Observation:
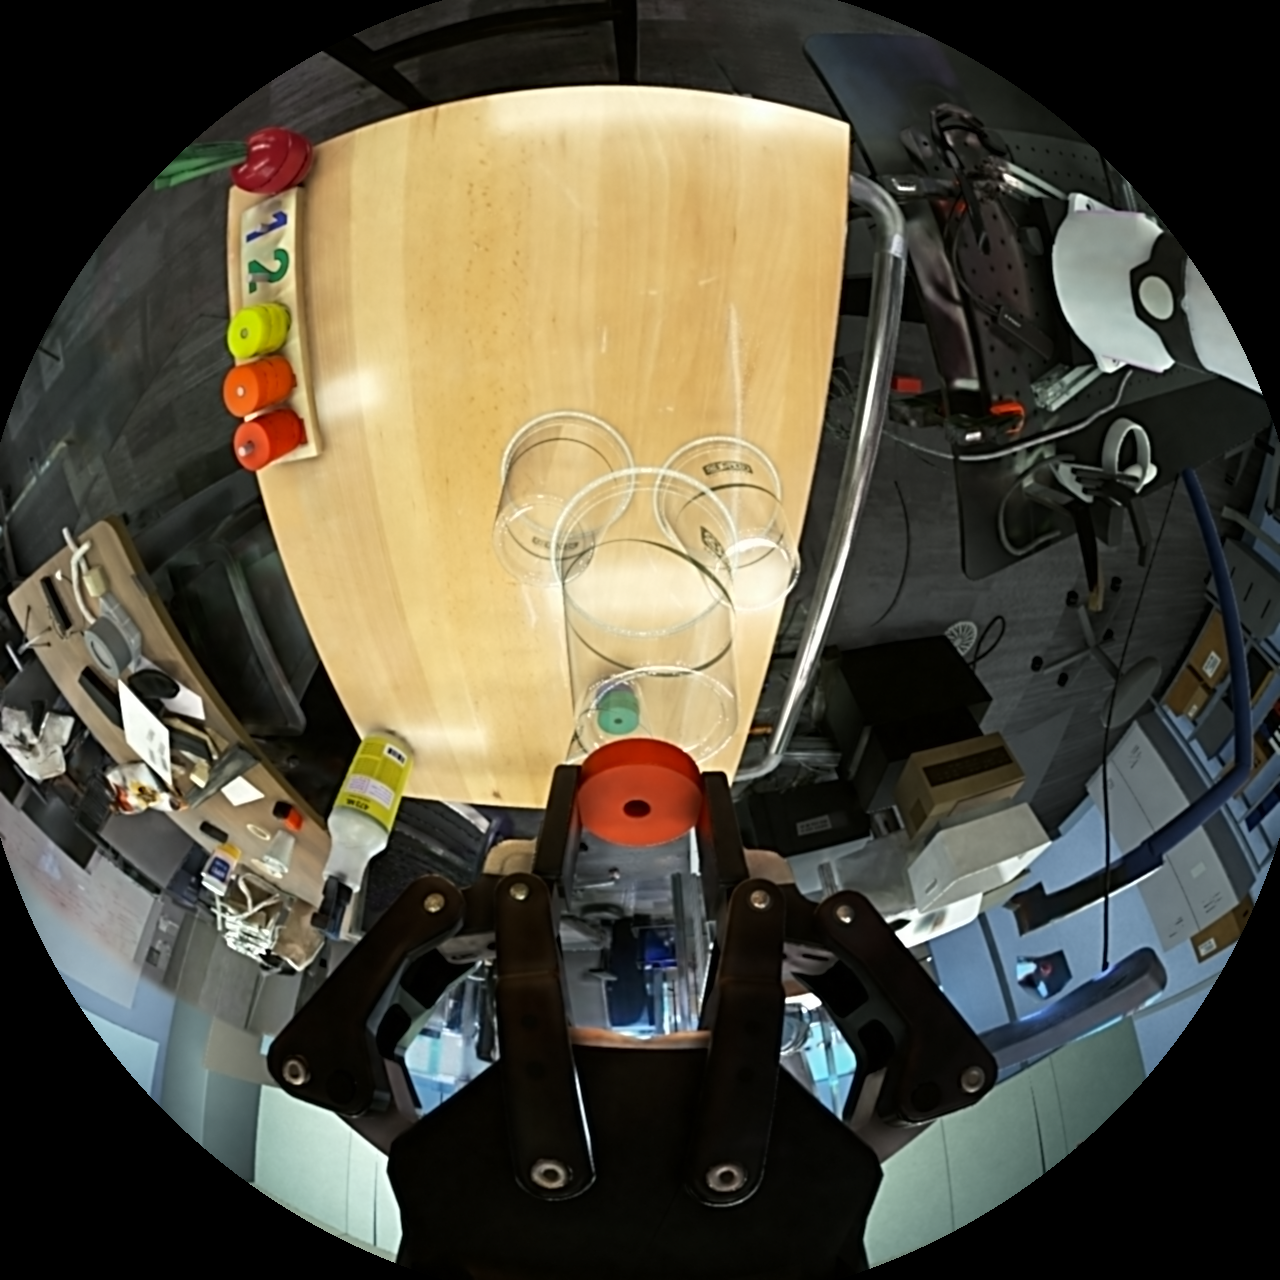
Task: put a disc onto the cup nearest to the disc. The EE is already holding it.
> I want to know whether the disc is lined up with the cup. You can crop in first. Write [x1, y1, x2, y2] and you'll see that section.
[520, 630, 790, 900]
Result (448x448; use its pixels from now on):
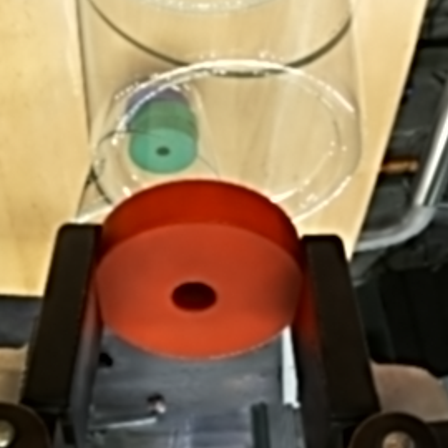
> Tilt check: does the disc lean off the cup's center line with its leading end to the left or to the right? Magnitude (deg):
right, 1.1°
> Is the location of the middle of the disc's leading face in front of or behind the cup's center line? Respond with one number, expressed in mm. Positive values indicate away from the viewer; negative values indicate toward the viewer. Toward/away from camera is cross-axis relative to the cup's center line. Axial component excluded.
8
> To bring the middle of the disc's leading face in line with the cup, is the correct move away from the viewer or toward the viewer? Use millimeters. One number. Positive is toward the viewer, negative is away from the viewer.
8
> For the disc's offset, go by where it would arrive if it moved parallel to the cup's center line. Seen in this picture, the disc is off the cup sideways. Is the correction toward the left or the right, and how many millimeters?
Toward the right, 7 mm
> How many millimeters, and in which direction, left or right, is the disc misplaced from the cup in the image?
7 mm, left
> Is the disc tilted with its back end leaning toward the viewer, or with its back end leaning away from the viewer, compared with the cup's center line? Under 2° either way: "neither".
toward
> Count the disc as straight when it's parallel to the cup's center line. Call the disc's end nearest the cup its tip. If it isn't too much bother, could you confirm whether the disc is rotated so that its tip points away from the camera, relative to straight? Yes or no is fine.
Yes
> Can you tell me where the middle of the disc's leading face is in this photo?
[197, 254]
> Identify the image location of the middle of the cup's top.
[228, 148]
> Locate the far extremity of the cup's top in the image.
[229, 214]
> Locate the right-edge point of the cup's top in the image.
[337, 141]
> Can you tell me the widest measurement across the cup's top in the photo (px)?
219 px
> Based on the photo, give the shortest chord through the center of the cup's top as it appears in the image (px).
147 px
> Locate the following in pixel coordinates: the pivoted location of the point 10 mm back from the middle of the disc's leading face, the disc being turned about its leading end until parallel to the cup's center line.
[199, 301]
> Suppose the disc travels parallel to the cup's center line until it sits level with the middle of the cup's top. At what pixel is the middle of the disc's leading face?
[195, 178]
